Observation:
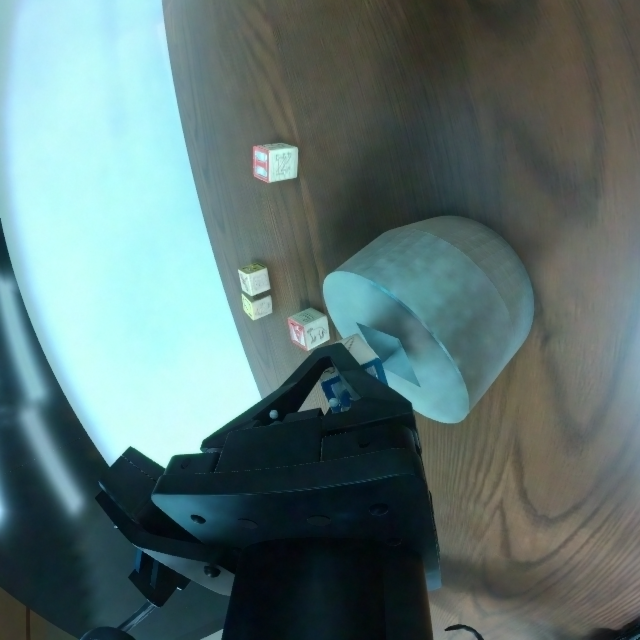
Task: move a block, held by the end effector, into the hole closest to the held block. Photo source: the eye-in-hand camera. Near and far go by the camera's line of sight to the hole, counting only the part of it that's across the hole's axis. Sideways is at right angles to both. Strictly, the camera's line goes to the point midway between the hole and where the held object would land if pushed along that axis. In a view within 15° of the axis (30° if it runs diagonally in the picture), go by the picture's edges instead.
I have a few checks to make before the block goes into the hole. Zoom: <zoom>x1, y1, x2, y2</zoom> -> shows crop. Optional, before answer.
<zoom>330, 280, 500, 450</zoom>
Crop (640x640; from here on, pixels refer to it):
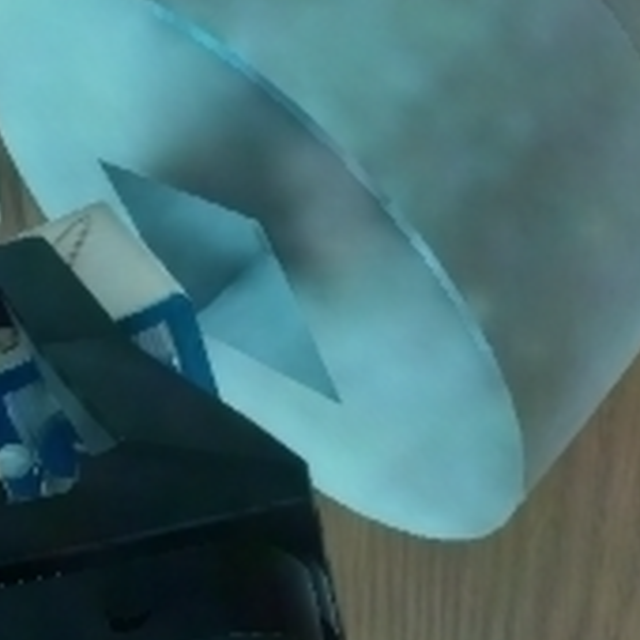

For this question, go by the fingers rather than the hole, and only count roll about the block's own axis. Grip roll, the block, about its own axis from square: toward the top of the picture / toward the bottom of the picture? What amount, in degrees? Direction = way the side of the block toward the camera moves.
up, 1.6 deg

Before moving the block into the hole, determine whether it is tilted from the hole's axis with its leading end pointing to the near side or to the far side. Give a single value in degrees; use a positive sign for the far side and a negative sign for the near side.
-6.7

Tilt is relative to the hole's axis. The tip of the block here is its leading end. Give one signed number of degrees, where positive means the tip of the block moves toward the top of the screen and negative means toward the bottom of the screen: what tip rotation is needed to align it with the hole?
18.3

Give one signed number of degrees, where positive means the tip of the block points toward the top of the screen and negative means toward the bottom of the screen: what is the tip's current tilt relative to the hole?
-18.3
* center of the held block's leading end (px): (174, 325)
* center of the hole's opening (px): (219, 280)
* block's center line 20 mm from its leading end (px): (41, 385)
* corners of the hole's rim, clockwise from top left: (97, 158), (259, 221), (343, 406), (188, 324)
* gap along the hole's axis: 9.5 mm
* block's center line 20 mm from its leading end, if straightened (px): (68, 423)
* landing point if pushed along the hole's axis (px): (221, 281)
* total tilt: 19.5 deg
